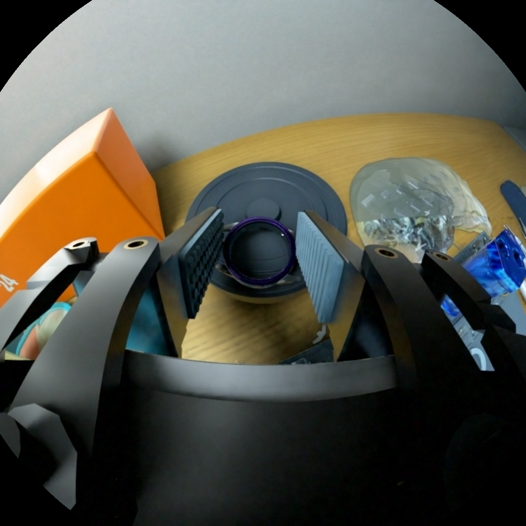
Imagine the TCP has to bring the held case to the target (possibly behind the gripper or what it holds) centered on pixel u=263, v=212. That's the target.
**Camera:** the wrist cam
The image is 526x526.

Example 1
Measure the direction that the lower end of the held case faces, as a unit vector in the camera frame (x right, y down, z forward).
[-0.03, 0.27, 0.96]
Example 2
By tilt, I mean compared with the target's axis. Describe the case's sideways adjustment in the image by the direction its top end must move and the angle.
Left, 5°
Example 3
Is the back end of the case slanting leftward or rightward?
It slants rightward.
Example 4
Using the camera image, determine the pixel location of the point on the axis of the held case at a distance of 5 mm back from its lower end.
(259, 251)
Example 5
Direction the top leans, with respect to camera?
Toward the camera.
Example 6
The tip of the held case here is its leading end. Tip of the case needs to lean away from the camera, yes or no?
No
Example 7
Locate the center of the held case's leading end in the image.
(259, 254)
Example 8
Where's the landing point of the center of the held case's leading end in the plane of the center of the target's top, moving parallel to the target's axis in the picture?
(260, 259)
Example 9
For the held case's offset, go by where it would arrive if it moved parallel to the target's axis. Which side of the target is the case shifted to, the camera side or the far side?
The camera side, 34 mm.
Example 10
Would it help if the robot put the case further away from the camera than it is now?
Yes
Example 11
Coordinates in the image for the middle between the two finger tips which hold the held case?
(260, 230)
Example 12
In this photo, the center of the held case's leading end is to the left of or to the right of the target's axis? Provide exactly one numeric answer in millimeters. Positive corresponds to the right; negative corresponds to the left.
-6
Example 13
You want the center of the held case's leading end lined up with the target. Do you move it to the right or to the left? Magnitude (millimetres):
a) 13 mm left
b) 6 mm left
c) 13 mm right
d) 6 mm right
d
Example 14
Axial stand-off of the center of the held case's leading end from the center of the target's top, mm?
6 mm
